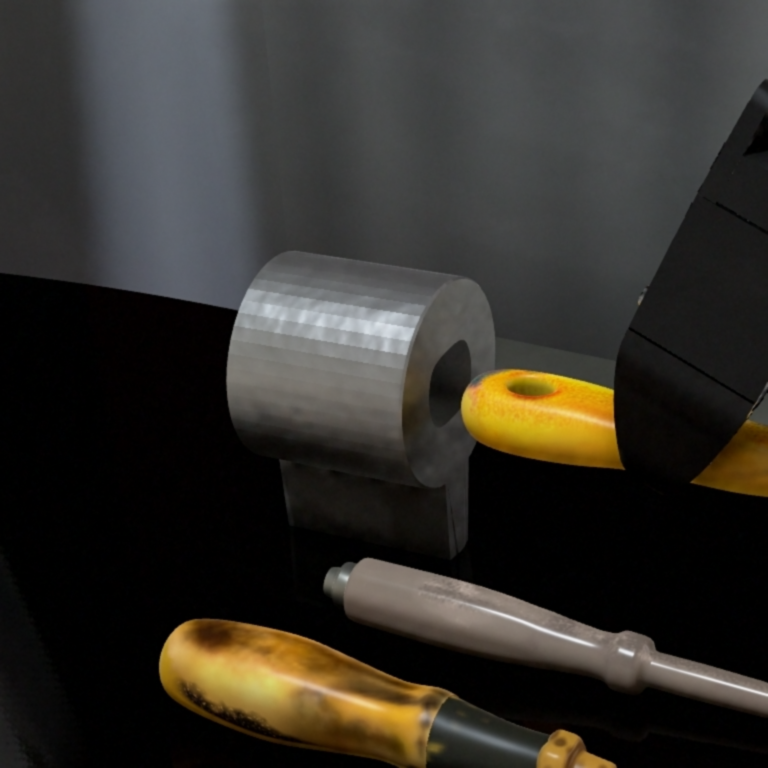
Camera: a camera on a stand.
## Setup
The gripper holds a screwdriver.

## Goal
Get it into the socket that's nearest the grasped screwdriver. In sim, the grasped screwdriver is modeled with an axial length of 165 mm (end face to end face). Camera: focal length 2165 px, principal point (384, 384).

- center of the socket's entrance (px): (450, 383)
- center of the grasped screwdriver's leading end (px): (463, 400)
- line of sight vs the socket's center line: 66°
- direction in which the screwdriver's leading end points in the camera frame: [-0.88, -0.17, 0.45]
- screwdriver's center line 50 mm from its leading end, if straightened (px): (684, 440)
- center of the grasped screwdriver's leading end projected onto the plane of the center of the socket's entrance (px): (434, 395)

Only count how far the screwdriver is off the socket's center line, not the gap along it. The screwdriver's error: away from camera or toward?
Toward the camera.

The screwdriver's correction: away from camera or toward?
Away from the camera.

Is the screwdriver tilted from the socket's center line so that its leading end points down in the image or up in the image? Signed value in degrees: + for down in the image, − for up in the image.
-1

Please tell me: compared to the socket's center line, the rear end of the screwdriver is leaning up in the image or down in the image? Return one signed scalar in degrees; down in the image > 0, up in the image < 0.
+1

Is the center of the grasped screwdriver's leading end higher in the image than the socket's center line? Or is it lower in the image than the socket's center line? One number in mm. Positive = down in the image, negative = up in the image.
+3.2
